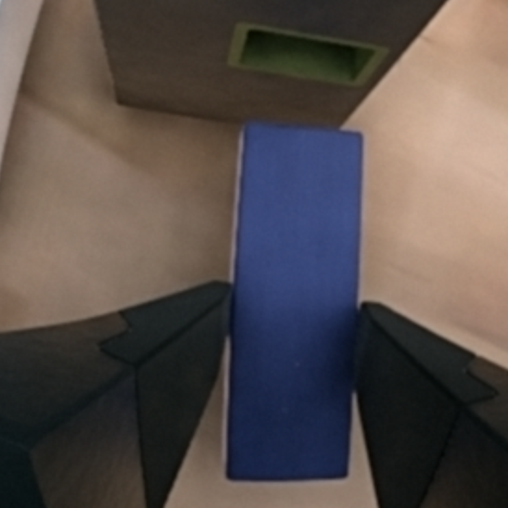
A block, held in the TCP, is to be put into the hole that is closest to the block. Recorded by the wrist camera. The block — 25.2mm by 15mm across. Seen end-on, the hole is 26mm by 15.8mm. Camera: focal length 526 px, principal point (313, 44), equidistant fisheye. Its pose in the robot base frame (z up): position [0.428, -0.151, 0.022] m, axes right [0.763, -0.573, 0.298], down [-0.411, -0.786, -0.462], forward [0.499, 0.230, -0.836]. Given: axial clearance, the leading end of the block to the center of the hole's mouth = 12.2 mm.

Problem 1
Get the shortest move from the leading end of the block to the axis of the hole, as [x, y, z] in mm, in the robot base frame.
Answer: [-2.3, 1.9, 11.7]
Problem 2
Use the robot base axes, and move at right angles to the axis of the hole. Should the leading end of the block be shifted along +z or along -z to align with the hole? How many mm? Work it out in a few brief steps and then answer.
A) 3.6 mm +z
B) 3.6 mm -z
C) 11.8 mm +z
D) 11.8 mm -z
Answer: Move right ≈ 0.1 mm, along [0.74, -0.62, 0.25]
Move farther from the camera ≈ -12.1 mm, along [0.20, -0.16, -0.97]
z: 0.1 × 0.25 + -12.1 × -0.97 = 11.8 mm
Answer: C
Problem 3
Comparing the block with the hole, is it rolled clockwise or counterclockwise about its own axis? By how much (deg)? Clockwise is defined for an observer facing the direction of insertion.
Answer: counterclockwise, 3 degrees
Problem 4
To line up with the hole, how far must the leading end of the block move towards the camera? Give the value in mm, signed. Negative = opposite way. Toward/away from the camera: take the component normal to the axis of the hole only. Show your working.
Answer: Leading end at (300, 132), hole at (305, 57)
Gap along the axis ≈ 12.2 mm
Pushed straight in, it lands at (303, 82)
Its miss has a component of 25.1 px farther from the camera
Scale that way ≈ 2.08 px/mm
Offset = 25.1 / 2.08 = 12.1 mm
Answer: 12.1
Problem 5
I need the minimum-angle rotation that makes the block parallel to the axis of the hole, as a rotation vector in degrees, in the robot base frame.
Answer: [-6, 5, -3]
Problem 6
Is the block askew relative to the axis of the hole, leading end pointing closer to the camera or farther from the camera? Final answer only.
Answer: closer
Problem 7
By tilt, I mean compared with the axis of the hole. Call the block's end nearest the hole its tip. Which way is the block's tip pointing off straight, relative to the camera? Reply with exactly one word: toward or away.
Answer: toward
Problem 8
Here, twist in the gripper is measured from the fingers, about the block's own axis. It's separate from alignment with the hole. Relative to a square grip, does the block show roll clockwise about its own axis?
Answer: yes
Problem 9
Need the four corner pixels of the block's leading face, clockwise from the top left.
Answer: (244, 119), (365, 130), (347, 143), (240, 133)
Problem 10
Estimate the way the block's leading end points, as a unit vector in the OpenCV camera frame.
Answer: [0.05, -0.93, 0.37]
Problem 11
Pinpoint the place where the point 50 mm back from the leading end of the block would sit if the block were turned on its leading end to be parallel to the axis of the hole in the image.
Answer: (285, 367)
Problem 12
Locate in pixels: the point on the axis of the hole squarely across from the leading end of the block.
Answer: (301, 111)
